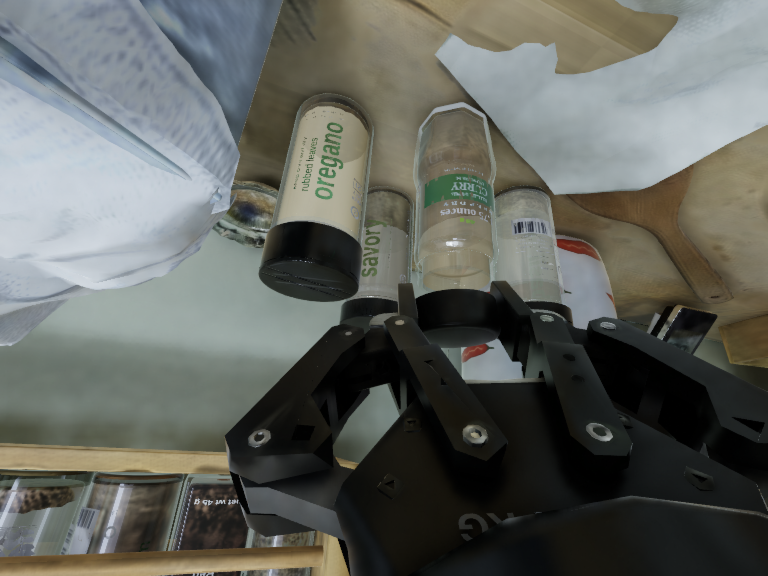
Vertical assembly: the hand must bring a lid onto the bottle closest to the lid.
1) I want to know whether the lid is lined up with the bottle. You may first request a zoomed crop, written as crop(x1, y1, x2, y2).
crop(380, 230, 550, 400)
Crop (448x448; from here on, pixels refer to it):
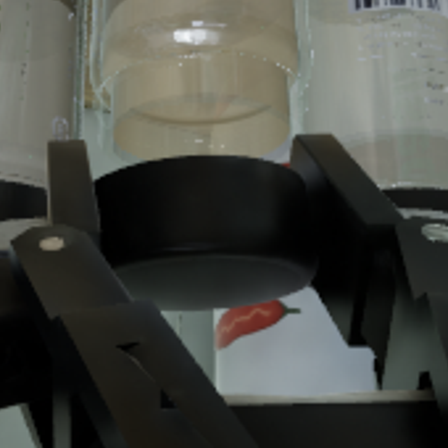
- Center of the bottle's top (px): (199, 143)
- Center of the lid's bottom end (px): (189, 197)
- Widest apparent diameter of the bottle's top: 206 px
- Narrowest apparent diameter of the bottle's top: 83 px
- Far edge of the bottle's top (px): (199, 181)
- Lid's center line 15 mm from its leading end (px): (196, 276)
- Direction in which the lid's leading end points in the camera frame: [0.00, -0.92, 0.40]
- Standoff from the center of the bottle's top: 10.1 mm
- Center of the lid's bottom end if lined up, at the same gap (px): (200, 193)
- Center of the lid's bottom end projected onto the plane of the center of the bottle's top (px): (189, 146)
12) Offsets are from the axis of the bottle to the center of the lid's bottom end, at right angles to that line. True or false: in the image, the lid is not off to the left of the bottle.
False
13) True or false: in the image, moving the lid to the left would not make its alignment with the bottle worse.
False
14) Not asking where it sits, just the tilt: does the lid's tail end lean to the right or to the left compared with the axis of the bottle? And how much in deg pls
Right, 4°
